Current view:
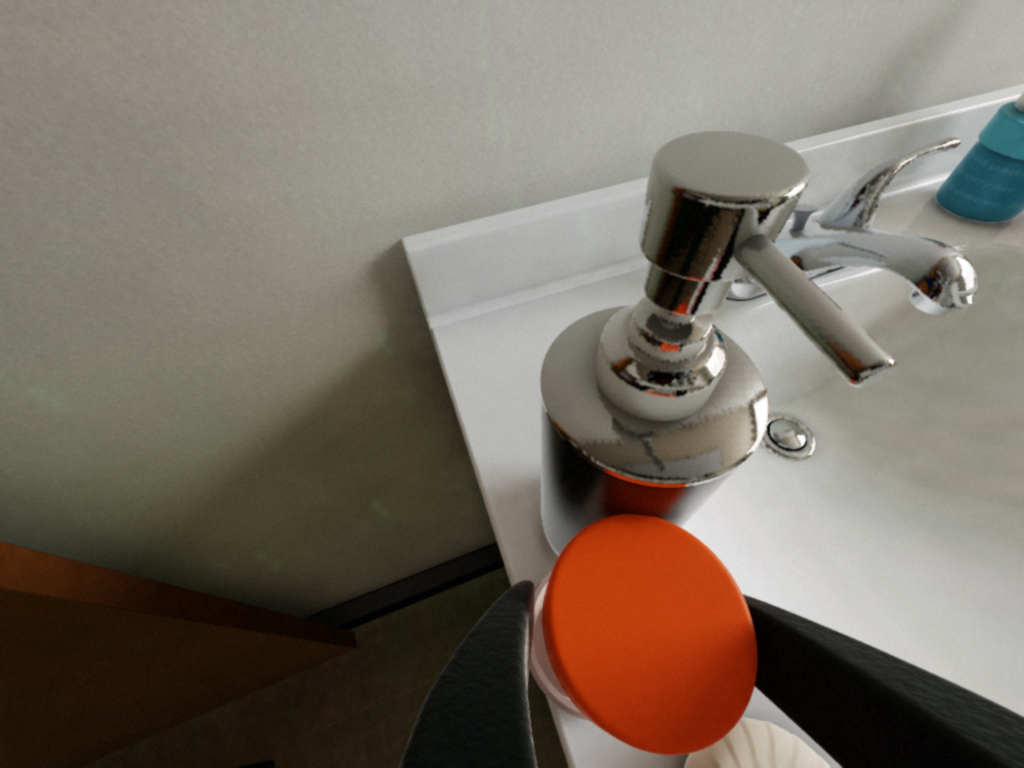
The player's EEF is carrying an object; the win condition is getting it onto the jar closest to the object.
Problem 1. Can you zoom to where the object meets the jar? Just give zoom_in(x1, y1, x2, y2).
zoom_in(480, 458, 790, 768)
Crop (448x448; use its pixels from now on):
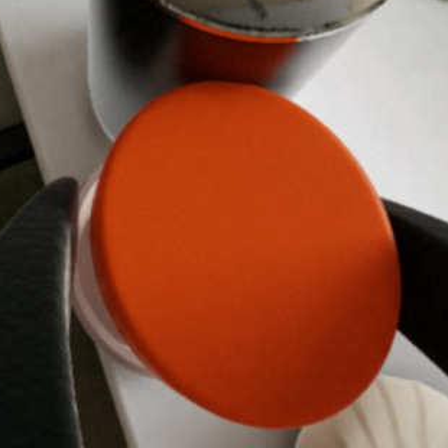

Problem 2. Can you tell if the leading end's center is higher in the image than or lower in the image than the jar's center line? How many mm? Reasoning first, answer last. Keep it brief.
Leading end at (222, 238), jar at (164, 248)
Gap along the axis ≈ 35.9 mm
Pushed straight on, it lands at (196, 253)
Its miss has a component of 5.3 px toward the bottom of the picture
Scale that way ≈ 4.56 px/mm
Offset = 5.3 / 4.56 = 1.2 mm
So: 1.2 mm lower

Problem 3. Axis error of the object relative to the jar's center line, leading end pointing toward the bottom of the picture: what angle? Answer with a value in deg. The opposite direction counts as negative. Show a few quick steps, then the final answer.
Leading end at (222, 238)
10 mm back along its center line: (234, 232)
If it were straight, that would be at (231, 232)
The difference has a component of 0.4 px toward the bottom of the picture
At about 6.03 px/mm, that's 0.4 / 6.03 = 0.1 mm
Its tail end leans asin(0.1 / 10) = 1° that way, so its leading end points toward the top of the picture
So: -1

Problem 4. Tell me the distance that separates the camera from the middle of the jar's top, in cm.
17.9 cm

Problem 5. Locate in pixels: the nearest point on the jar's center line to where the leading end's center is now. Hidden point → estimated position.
(182, 231)
